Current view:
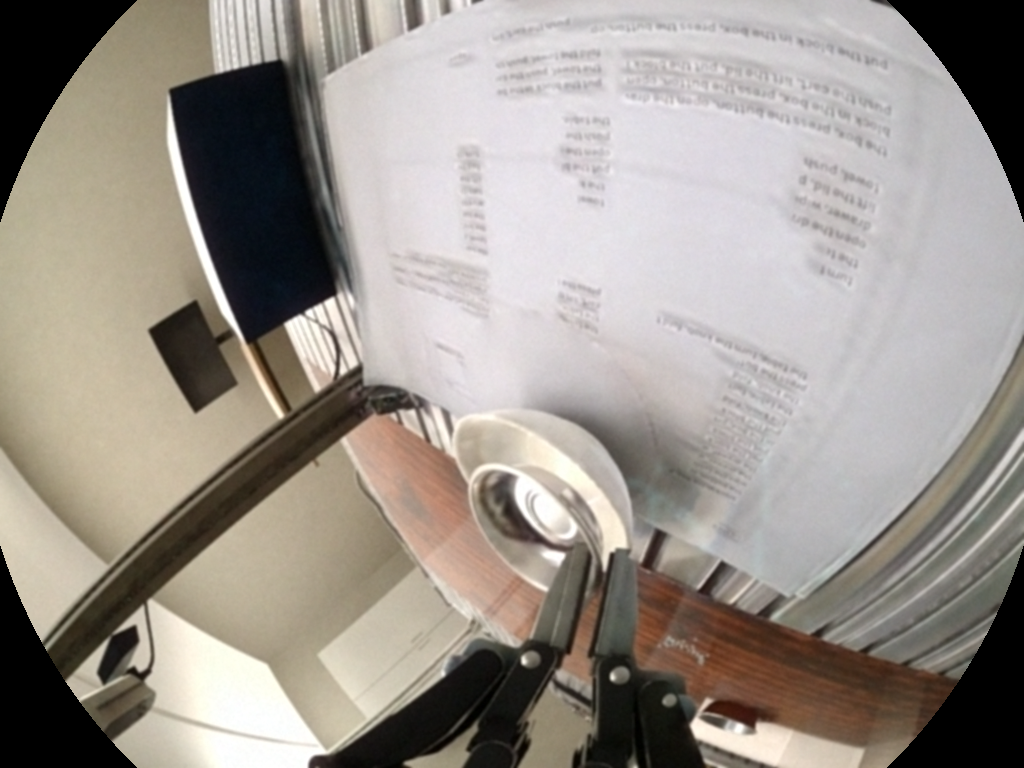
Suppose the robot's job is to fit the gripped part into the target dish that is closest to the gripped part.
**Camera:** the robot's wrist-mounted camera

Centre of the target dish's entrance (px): [531, 502]
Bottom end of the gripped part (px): [553, 514]
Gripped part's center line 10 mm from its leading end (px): [536, 529]
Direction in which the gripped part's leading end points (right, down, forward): [0.68, -0.37, 0.64]
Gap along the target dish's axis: 8 mm
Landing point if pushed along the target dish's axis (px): [564, 501]
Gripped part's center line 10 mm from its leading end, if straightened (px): [538, 532]

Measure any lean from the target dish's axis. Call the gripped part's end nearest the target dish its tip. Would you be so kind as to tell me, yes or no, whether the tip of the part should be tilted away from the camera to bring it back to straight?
No

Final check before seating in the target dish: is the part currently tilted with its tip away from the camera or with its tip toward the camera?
It is tilted with its tip 8° away from the camera.

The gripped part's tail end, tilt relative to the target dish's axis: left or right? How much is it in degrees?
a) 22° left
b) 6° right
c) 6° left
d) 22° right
c

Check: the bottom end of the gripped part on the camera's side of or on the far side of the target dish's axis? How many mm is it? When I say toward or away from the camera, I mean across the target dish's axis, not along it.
21 mm to the camera's side
